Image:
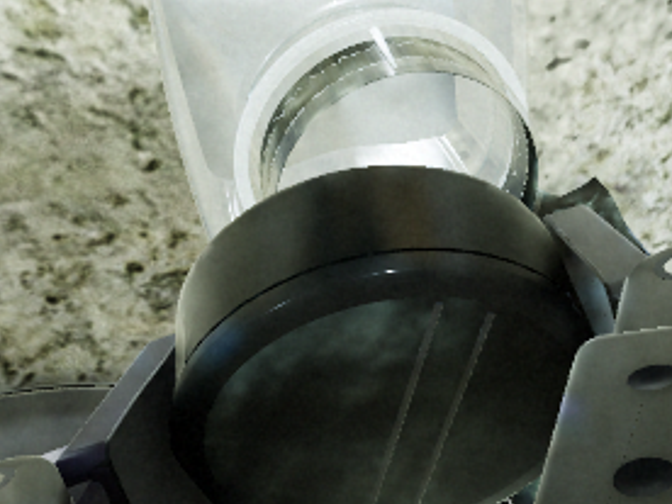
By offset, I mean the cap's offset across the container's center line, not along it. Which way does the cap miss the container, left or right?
left
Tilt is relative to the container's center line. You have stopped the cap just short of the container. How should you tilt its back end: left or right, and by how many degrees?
Right, 8°
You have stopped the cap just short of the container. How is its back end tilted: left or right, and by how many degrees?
Left, 8°
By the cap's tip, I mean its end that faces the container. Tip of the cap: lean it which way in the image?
Left
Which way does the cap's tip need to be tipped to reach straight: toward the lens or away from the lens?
Away from the lens, by 6°.
